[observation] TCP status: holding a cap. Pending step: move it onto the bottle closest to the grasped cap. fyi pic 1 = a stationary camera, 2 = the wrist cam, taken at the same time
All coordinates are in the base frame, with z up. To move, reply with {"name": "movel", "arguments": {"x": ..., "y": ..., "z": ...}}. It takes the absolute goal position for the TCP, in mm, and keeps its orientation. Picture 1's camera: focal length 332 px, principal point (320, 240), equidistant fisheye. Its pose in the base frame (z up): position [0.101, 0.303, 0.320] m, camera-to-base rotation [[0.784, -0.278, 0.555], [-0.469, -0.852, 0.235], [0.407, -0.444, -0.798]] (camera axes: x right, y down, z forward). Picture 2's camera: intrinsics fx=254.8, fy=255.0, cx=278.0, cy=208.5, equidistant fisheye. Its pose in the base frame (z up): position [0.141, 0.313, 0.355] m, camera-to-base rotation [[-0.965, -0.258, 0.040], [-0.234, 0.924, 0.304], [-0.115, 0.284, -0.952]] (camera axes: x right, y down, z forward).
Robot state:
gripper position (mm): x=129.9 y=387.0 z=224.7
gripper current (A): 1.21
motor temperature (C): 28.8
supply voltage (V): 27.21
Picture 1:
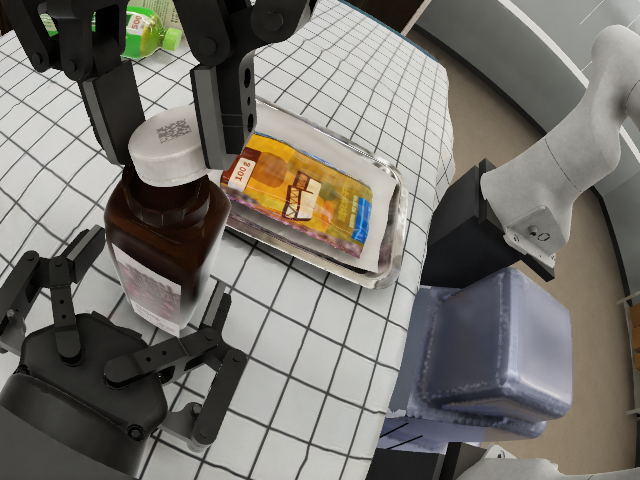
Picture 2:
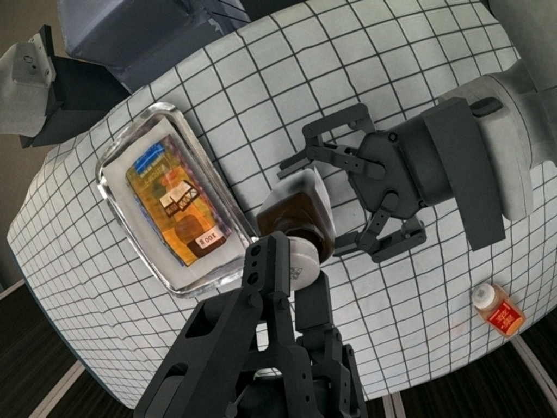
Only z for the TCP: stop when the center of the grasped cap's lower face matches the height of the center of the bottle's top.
{"name": "movel", "arguments": {"x": 129.9, "y": 387.0, "z": 212.7}}
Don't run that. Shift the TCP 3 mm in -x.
{"name": "movel", "arguments": {"x": 126.9, "y": 387.0, "z": 224.7}}
